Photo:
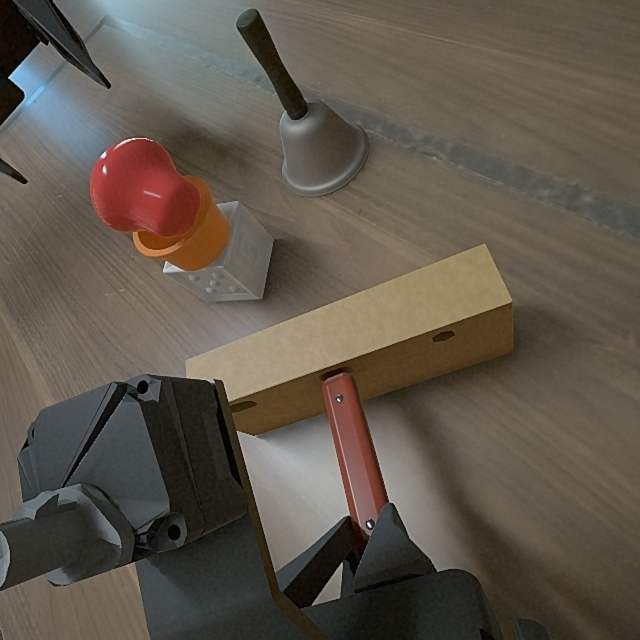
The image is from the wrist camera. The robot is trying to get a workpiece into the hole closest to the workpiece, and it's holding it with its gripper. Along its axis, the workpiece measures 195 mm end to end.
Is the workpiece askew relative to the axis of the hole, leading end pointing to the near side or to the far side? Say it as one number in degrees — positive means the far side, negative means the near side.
6
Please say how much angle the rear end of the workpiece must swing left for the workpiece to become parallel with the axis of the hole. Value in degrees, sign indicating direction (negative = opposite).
1
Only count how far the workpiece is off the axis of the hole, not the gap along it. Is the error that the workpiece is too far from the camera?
No
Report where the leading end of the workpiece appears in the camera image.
[337, 377]
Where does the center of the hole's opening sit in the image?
[335, 373]
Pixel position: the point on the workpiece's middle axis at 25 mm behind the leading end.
[348, 423]
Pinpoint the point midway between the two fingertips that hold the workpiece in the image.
[374, 522]
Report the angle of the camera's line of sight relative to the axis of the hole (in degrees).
69
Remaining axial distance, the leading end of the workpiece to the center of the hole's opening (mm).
4 mm
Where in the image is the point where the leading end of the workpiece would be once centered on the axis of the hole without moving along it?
[337, 380]
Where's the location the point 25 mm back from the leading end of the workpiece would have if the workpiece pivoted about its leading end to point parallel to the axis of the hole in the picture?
[348, 425]
